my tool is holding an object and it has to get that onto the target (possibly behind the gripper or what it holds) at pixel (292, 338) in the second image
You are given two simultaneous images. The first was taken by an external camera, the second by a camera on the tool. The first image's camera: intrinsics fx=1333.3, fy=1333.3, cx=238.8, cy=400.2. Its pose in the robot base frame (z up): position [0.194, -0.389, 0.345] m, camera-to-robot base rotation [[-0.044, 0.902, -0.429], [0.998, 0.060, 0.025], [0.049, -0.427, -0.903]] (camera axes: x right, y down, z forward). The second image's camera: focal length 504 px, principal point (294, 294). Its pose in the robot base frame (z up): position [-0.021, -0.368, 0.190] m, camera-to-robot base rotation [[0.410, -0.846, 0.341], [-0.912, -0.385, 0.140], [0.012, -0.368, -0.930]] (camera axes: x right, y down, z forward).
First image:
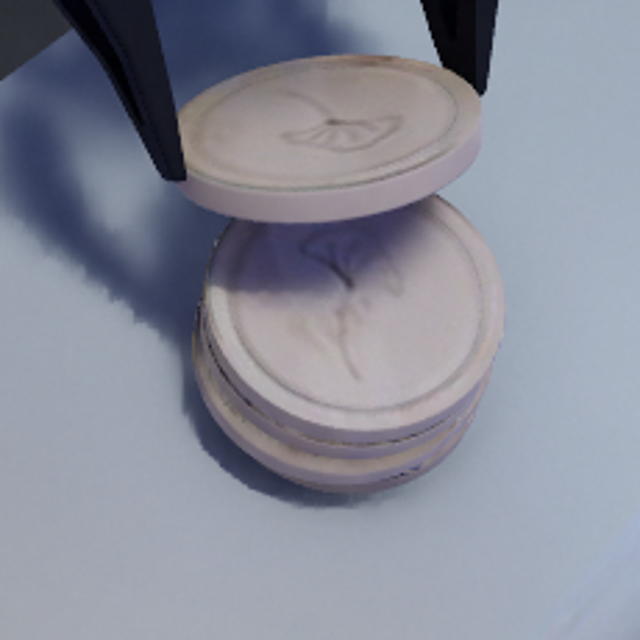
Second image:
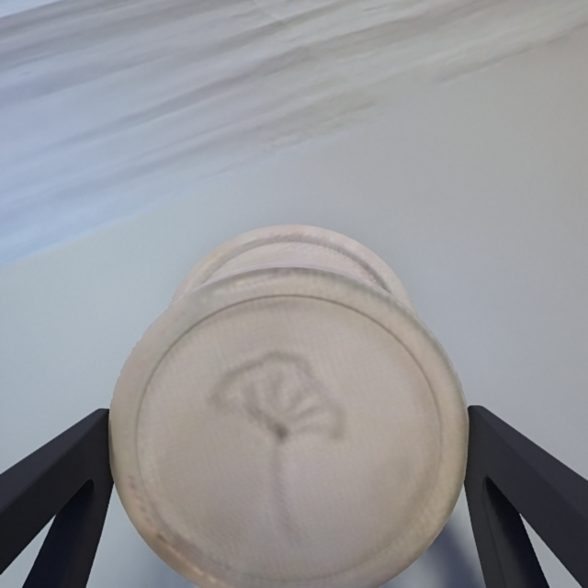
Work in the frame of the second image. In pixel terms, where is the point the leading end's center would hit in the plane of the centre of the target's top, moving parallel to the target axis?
(288, 440)

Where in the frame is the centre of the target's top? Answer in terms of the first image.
(356, 291)

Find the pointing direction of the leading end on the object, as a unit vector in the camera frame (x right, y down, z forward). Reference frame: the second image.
[0.01, -0.15, 0.99]

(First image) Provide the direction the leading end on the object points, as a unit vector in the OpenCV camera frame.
[0.13, 0.80, 0.59]

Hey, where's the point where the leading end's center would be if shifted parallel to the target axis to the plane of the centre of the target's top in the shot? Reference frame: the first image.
(315, 201)

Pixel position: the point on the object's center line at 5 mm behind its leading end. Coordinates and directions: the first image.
(322, 130)

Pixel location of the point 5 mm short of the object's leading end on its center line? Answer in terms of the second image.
(288, 440)

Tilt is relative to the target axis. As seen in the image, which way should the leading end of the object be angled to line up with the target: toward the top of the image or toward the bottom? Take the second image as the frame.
bottom

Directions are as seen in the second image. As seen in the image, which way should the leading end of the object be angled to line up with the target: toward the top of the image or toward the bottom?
bottom

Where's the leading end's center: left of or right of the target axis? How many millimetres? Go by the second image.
left, 0.9 mm

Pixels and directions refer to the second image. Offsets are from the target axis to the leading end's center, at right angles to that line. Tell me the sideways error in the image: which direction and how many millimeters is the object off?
Left, 0.9 mm

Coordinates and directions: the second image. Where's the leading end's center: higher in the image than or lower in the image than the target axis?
lower

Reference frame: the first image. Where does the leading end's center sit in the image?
(324, 148)

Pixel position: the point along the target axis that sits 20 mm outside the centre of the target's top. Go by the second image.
(292, 317)

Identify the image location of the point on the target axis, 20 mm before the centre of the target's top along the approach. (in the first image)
(366, 251)

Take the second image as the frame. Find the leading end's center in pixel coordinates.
(288, 430)

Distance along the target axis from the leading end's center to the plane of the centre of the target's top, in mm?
23.9 mm

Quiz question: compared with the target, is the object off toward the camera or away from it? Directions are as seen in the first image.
Away from it

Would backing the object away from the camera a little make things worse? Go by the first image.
Yes
